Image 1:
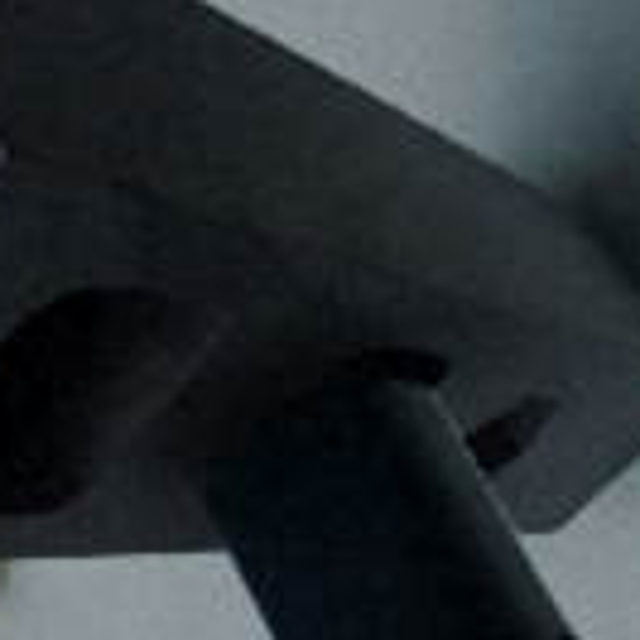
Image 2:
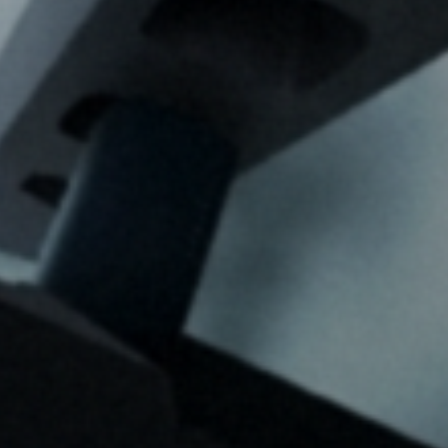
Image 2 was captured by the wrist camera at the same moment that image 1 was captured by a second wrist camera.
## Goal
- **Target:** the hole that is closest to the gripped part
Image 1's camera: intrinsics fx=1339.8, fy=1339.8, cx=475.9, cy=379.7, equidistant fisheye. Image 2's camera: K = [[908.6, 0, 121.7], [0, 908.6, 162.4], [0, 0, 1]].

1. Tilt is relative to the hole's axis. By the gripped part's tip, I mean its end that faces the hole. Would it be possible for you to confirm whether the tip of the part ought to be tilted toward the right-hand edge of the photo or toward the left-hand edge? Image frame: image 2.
It ought to be tilted toward the left-hand edge.
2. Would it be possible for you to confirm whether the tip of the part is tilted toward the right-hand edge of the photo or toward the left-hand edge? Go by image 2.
It is tilted toward the right-hand edge.
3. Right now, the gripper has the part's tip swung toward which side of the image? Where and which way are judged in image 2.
Right
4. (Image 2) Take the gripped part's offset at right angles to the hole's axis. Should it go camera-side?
No.
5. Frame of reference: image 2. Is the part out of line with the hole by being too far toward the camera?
Yes
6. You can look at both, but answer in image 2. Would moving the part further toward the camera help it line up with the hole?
No
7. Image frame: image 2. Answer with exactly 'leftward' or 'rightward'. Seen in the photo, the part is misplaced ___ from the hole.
rightward
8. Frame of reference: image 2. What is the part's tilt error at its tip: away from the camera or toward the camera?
The tip is off by 4° away from the camera.
